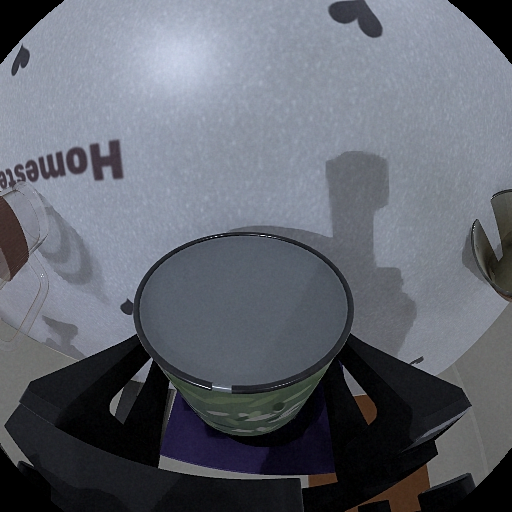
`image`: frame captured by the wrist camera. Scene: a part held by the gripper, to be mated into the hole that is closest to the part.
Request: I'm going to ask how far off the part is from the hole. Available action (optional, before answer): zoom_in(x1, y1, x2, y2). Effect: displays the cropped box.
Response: zoom_in(120, 250, 370, 500)
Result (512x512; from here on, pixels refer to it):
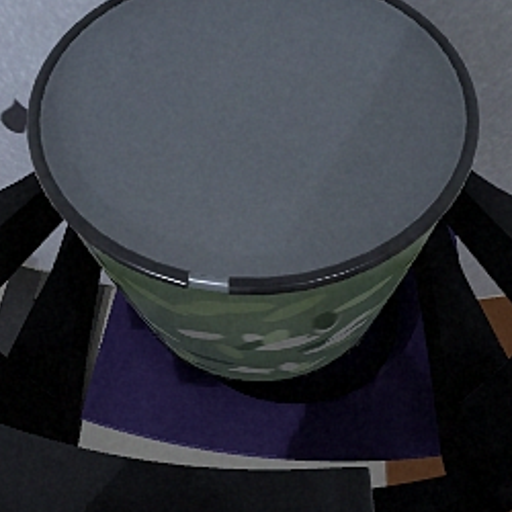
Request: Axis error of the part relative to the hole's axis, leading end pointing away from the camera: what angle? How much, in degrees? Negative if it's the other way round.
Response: -1
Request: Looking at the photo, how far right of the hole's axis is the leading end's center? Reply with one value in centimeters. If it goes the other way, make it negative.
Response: -1.10
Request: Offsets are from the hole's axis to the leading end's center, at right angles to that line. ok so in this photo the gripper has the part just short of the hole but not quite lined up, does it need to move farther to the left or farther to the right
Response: farther to the right
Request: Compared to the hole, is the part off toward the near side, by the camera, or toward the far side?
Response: Toward the far side, 4.3 mm.
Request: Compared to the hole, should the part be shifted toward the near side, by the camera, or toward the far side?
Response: Toward the near side, 4.3 mm.
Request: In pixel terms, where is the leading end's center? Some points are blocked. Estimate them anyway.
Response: (258, 264)
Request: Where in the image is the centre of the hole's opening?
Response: (296, 284)
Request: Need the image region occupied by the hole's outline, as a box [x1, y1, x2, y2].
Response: [167, 183, 421, 403]
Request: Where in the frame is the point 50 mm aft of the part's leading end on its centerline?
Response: (254, 169)
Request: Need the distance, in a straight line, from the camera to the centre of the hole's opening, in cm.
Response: 14.0 cm
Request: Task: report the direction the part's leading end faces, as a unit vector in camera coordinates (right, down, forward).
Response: [-0.02, 0.82, 0.57]
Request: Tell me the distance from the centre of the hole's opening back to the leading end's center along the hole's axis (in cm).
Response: 0.42 cm
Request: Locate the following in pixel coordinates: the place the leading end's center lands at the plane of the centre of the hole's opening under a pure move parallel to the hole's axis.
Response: (259, 269)
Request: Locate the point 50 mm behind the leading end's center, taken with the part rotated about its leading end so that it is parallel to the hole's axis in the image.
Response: (253, 171)
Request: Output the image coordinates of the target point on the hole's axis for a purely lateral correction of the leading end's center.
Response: (296, 279)
